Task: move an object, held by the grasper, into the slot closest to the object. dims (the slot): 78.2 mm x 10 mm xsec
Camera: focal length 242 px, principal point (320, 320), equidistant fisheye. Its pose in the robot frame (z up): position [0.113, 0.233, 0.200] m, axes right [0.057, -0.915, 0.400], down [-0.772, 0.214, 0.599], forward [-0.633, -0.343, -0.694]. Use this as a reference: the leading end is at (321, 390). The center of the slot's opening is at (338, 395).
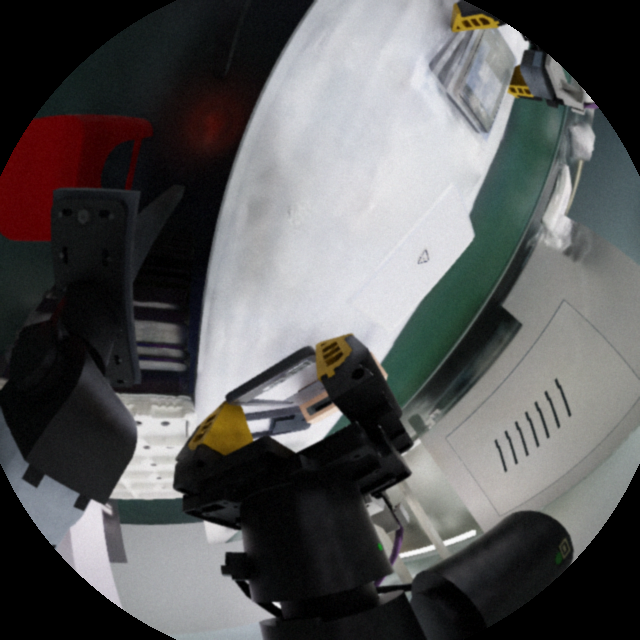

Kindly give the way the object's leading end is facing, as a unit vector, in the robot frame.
[-0.82, -0.47, -0.34]
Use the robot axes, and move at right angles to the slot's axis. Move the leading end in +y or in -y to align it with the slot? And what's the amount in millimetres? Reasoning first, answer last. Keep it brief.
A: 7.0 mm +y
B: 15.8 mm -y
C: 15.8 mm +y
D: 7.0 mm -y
Move right ≈ 20.9 mm, along [0.24, -0.86, 0.46]
Move down in the image ≈ 6.2 mm, along [-0.39, 0.35, 0.85]
y: 20.9 × -0.86 + 6.2 × 0.35 = -15.8 mm
Answer: B
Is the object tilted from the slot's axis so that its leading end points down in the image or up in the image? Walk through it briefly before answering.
Leading end at (321, 390)
50 mm back along its center line: (310, 387)
If it were straight, that would be at (312, 381)
The difference has a component of 5.9 px down in the image
At about 0.89 px/mm, that's 5.9 / 0.89 = 6.6 mm
Its back end leans asin(6.6 / 50) = 8° that way, so its leading end points up in the image
Answer: Up
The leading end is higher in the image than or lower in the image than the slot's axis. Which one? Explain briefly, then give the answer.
Leading end at (321, 390), slot at (338, 395)
Gap along the axis ≈ 5.9 mm
Pushed straight in, it lands at (322, 391)
Its miss has a component of 4.7 px up in the image
Scale that way ≈ 0.75 px/mm
Offset = 4.7 / 0.75 = 6.3 mm
Answer: Higher
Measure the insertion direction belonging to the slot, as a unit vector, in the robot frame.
[-0.89, -0.38, -0.25]
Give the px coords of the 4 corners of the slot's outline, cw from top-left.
(310, 406), (362, 376), (366, 382), (314, 413)
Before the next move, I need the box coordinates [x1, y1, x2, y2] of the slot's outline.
[310, 376, 366, 413]
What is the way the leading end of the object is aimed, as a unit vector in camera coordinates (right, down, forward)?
[0.25, 0.33, 0.91]
